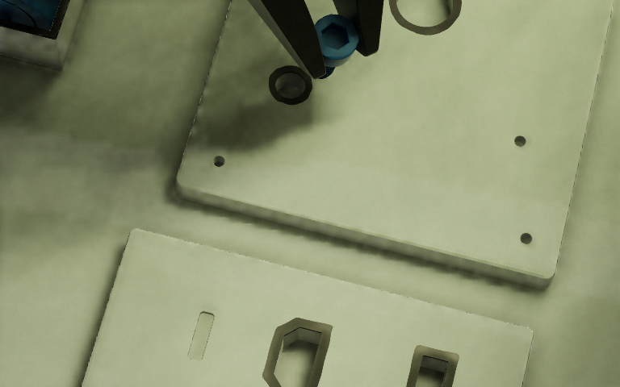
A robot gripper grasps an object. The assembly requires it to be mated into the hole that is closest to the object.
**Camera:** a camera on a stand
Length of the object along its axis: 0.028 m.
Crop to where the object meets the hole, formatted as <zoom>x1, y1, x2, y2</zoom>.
<zoom>230, 0, 380, 150</zoom>
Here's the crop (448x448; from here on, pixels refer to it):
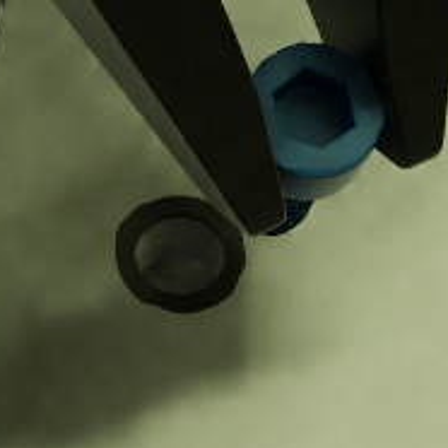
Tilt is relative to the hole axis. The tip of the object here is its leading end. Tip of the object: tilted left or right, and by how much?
Left by 6.9°
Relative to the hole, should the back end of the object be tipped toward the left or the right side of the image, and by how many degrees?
Toward the left side, 6.9 degrees
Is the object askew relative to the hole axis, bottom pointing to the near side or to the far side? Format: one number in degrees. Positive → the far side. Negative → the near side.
9.4
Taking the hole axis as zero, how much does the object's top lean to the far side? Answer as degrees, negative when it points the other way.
-9.4
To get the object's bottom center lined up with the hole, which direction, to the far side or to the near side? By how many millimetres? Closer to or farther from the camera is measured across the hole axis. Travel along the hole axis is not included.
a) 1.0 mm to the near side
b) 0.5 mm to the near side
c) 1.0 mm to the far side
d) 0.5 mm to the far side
a
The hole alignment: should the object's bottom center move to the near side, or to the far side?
near side
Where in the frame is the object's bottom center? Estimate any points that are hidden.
[267, 195]
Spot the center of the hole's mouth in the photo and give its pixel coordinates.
[180, 253]
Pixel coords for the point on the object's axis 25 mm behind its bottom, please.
[308, 119]
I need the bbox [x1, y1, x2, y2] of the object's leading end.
[224, 154, 310, 237]
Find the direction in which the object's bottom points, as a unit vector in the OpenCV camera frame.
[-0.14, 0.21, 0.97]
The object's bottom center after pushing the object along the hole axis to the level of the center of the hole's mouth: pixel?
[262, 251]
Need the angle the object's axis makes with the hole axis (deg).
11.6°
